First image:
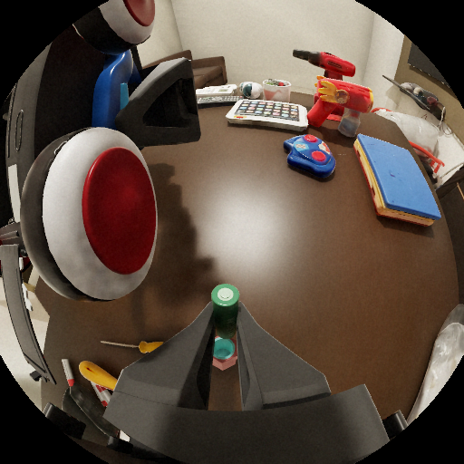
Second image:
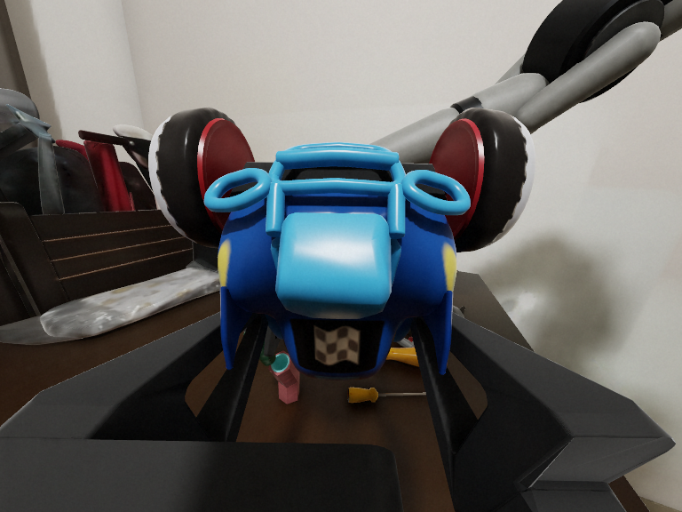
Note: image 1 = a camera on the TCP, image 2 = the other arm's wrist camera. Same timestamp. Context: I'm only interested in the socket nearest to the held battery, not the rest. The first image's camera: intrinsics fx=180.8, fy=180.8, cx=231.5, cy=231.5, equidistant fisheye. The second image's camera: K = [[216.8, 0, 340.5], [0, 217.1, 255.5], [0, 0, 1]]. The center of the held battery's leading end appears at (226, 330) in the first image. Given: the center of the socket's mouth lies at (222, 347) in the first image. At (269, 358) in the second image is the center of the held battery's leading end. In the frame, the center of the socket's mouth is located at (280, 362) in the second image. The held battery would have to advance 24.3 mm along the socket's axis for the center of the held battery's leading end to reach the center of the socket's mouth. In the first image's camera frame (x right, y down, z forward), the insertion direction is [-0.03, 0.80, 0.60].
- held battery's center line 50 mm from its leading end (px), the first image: (225, 293)
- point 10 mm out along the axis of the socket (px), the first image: (222, 344)
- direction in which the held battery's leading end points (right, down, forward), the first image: [-0.02, 0.80, 0.60]
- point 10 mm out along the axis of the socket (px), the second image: (277, 358)
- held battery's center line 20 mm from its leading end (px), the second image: (262, 349)
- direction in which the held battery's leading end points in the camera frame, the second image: [0.08, 0.75, 0.66]
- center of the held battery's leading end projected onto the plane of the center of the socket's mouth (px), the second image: (276, 368)
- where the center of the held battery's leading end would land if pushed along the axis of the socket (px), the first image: (226, 341)

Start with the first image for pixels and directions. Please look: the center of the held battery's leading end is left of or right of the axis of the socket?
right

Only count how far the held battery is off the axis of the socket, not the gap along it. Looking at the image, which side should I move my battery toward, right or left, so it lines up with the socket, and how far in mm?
Left, 3 mm

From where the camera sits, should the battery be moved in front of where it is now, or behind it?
in front

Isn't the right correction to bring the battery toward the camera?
Yes
